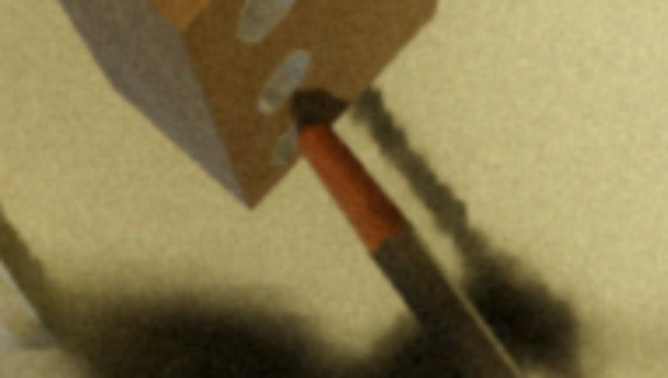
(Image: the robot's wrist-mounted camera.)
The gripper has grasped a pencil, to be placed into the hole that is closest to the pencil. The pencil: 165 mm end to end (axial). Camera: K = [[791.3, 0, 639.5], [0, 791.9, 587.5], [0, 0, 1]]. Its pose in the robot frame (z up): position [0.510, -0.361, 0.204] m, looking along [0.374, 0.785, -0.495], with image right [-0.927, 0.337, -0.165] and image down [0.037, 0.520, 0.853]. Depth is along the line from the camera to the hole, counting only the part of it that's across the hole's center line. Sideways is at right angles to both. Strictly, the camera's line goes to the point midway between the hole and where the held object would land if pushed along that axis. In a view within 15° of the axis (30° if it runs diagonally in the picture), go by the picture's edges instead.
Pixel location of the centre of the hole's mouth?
x=284, y=82
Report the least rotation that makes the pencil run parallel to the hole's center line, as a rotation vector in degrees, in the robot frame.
[-4, -5, 9]
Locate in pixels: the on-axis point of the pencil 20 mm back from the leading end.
x=399, y=250
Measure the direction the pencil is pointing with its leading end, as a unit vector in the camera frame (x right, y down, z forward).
[-0.56, -0.73, -0.39]
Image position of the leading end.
x=295, y=111
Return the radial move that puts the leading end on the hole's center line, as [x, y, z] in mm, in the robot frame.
[-0.1, 0.7, -2.8]
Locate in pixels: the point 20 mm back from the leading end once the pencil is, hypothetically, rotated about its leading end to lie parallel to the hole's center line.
x=418, y=230
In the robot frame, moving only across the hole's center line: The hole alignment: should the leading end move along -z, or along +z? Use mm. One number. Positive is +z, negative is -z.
-2.8
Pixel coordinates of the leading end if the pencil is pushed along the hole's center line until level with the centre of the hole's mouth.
x=271, y=88
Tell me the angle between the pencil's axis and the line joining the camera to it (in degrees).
77
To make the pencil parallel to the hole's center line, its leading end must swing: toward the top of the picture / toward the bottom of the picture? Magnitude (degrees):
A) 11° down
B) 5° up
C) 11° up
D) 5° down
A
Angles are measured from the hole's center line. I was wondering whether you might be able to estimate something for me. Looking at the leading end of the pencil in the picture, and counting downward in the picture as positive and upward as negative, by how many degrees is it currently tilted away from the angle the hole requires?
-11°
